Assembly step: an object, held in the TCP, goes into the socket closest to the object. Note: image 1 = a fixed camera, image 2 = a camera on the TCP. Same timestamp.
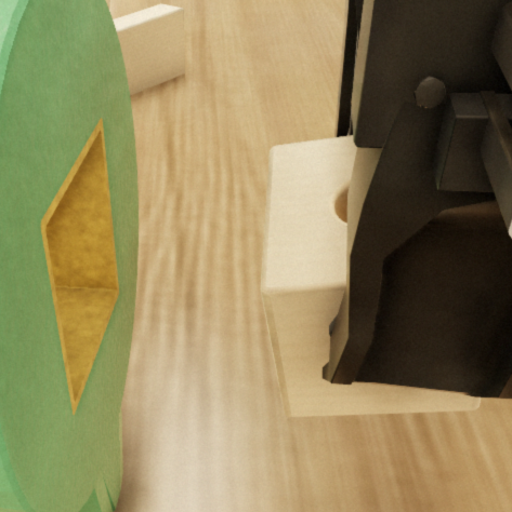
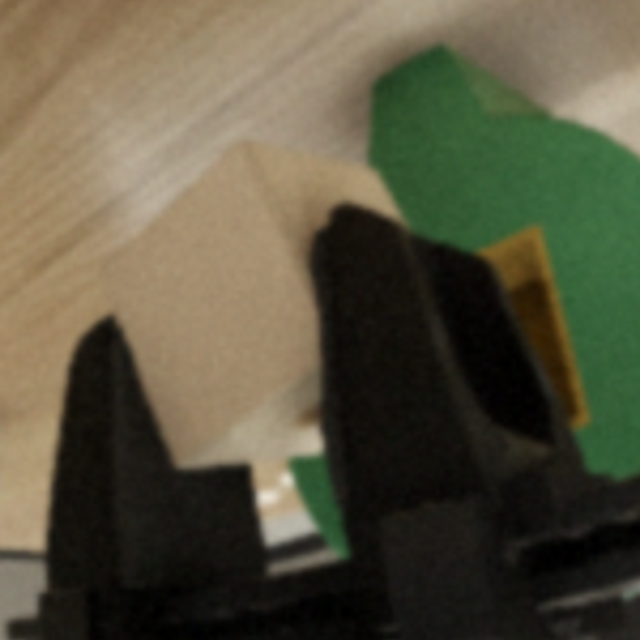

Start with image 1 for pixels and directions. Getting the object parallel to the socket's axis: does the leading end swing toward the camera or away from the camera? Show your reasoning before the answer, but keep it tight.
Leading end at (275, 285)
10 mm back along its center line: (341, 279)
If it were straight, that would be at (341, 289)
The difference has a component of 0.5 px toward the camera
At about 0.51 px/mm, that's 0.5 / 0.51 = 1.0 mm
Its rear end leans asin(1.0 / 10) = 6° that way, so its leading end points away from the camera
So: toward
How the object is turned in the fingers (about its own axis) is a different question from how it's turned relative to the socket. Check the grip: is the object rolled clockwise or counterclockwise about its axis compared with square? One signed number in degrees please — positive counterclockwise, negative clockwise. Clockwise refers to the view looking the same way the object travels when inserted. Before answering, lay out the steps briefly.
Across its leading end, its midline runs from (272, 362) to (278, 218)
Square in the fingers, that would run from (269, 344) to (280, 236)
So it's rolled about 14° counterclockwise
So: 14
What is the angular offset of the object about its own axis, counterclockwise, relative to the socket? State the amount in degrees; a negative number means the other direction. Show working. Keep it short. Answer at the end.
Across its leading end, its midline runs from (272, 362) to (278, 218)
Matched to the socket, that would run from (269, 345) to (280, 236)
So it's rolled about 13° counterclockwise
So: 13
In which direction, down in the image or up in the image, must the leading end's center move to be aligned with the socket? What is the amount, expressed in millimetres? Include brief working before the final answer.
Leading end at (275, 285), socket at (87, 265)
Gap along the axis ≈ 29.9 mm
Pushed straight in, it lands at (91, 275)
Its miss has a component of 10.6 px down in the image
Scale that way ≈ 6.29 px/mm
Offset = 10.6 / 6.29 = 1.7 mm
So: up, 1.7 mm
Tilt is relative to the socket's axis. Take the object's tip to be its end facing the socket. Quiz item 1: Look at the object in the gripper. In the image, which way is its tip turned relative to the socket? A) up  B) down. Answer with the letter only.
B
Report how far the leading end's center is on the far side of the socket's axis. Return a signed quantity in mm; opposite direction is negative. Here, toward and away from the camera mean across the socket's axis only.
2.2
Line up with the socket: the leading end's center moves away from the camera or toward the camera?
toward
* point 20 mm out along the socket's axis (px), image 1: (212, 271)
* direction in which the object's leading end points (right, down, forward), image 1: [-0.96, 0.04, 0.27]
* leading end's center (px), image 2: (348, 314)
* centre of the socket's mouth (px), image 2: (470, 358)
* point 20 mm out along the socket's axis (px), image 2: (397, 340)
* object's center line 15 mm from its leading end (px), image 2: (280, 312)
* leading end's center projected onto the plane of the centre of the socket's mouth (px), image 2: (462, 345)
